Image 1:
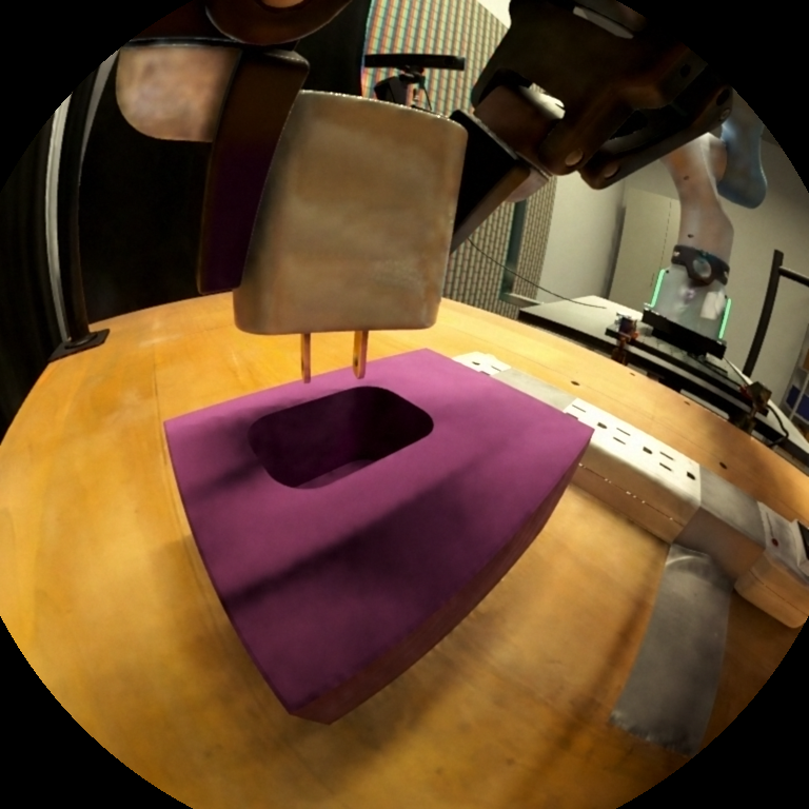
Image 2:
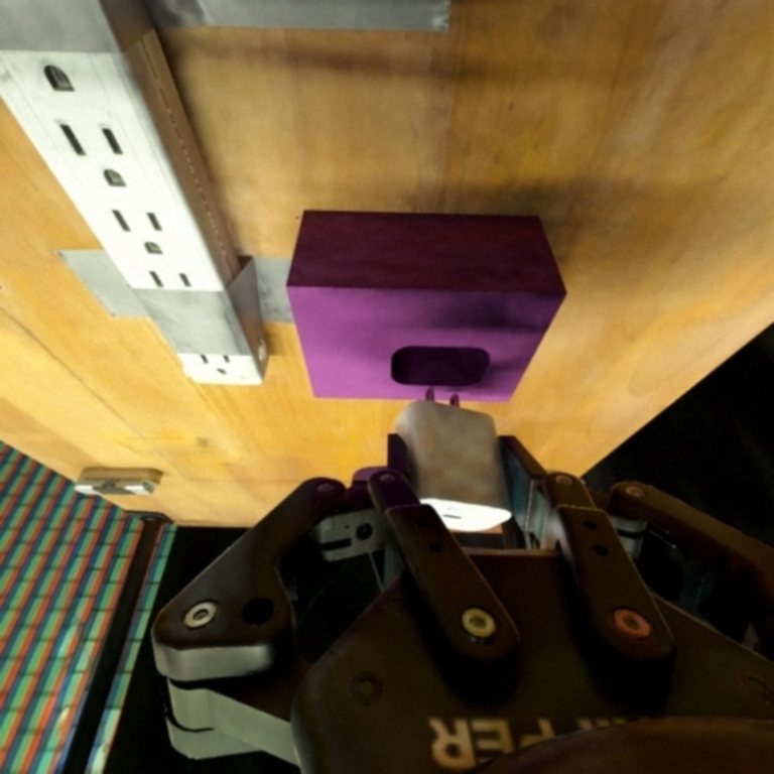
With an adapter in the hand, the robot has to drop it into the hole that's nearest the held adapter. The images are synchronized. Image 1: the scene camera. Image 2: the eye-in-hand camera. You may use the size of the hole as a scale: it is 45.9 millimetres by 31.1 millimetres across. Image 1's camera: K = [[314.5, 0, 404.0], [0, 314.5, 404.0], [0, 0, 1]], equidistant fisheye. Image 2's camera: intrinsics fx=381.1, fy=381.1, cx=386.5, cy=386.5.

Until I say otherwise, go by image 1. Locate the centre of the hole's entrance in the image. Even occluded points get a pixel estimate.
(342, 425)
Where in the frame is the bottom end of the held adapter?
(332, 378)
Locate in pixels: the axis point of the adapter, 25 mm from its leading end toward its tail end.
(337, 271)
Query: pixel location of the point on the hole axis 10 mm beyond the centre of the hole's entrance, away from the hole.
(342, 390)
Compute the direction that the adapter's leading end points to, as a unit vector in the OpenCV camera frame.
[-0.13, 0.85, 0.52]
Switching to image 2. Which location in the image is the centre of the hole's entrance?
(438, 367)
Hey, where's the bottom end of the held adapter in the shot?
(441, 392)
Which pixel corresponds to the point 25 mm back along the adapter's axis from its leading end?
(445, 440)
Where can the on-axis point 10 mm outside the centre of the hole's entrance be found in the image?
(440, 384)
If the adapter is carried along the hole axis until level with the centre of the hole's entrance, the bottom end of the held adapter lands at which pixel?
(439, 371)
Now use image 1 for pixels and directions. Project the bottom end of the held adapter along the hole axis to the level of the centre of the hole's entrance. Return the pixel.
(332, 421)
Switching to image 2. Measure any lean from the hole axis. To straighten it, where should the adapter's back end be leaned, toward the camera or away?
It should be leaned away from the camera.
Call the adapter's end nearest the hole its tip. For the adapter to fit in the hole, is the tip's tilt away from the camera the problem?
Yes
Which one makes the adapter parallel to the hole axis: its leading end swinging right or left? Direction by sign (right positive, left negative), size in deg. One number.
0
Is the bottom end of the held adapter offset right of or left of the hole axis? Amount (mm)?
0 mm
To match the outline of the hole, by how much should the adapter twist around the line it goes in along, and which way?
Anticlockwise, 20°.
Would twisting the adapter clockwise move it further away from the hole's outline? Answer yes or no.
Yes
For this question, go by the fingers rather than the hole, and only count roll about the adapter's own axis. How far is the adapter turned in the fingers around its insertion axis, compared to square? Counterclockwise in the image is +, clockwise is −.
-20°
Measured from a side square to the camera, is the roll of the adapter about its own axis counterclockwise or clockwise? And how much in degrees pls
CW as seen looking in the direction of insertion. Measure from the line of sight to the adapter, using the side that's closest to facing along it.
30° clockwise
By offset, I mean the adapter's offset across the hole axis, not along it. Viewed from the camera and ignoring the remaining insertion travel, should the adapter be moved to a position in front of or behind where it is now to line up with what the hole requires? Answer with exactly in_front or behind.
in_front
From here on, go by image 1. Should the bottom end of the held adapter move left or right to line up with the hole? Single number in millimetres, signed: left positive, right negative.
-2
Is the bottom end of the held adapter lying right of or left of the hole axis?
Left
